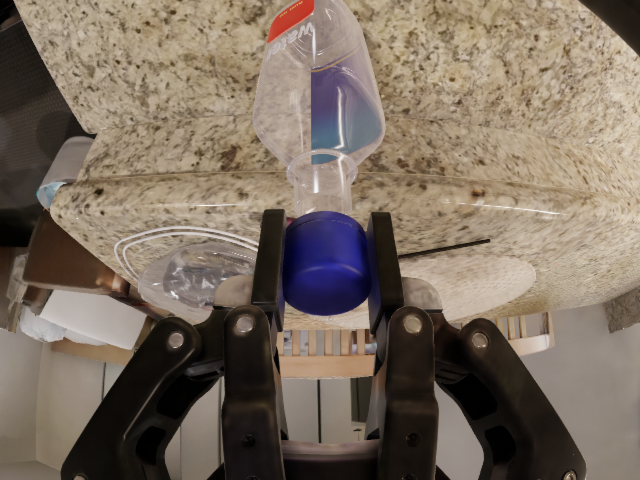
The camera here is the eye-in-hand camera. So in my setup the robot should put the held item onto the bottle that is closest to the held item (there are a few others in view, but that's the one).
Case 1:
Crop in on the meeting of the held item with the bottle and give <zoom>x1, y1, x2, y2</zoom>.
<zoom>210, 100, 470, 360</zoom>
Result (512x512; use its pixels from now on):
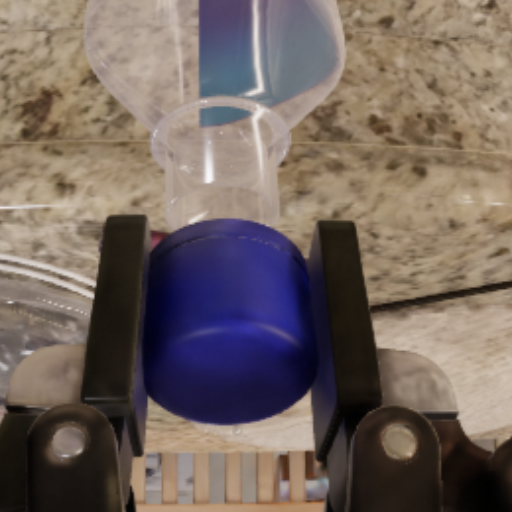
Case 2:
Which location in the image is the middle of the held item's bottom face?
(225, 280)
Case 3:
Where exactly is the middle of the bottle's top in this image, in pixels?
(222, 214)
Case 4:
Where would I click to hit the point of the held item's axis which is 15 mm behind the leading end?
(227, 343)
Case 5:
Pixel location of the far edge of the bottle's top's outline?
(223, 243)
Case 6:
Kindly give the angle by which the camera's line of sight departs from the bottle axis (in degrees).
57.6
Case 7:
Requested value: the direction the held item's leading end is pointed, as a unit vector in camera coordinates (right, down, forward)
[-0.01, -0.72, 0.70]
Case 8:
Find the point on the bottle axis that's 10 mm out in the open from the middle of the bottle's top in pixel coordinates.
(223, 254)
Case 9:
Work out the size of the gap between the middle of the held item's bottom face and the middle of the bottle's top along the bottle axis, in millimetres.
21.6
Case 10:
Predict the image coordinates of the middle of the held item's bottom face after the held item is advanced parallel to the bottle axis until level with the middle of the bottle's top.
(222, 184)
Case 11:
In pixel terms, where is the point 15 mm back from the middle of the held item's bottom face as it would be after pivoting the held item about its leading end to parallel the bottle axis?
(227, 356)
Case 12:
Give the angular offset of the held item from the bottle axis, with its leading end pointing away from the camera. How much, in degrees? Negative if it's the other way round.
17.5
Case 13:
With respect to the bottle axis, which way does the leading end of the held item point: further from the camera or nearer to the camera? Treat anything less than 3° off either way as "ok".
Further
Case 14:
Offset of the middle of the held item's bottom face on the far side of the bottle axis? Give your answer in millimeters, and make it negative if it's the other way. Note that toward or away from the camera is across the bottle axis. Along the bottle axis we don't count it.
-11.5
